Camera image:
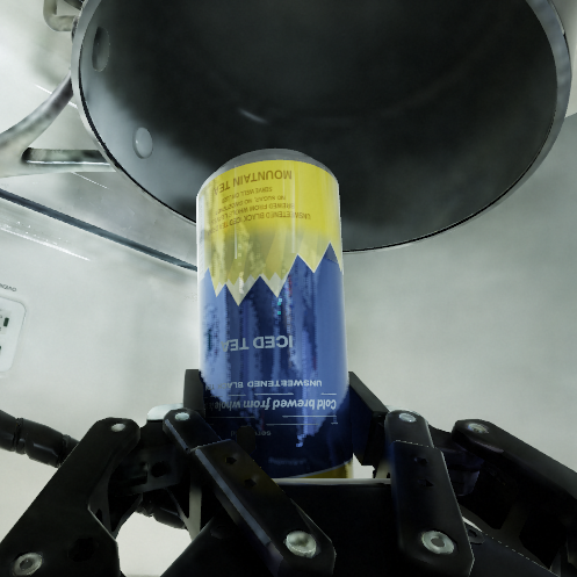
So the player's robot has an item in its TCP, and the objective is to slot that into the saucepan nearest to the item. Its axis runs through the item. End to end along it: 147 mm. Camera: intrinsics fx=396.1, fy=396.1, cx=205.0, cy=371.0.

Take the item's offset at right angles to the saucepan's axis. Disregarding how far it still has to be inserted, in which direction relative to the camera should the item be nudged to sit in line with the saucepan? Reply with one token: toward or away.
toward
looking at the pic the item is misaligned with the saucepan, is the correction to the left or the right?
to the right
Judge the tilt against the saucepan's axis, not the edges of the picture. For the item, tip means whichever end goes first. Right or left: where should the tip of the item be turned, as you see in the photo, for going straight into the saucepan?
right
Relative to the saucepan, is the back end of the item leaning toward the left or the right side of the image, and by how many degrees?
Toward the right side, 13 degrees
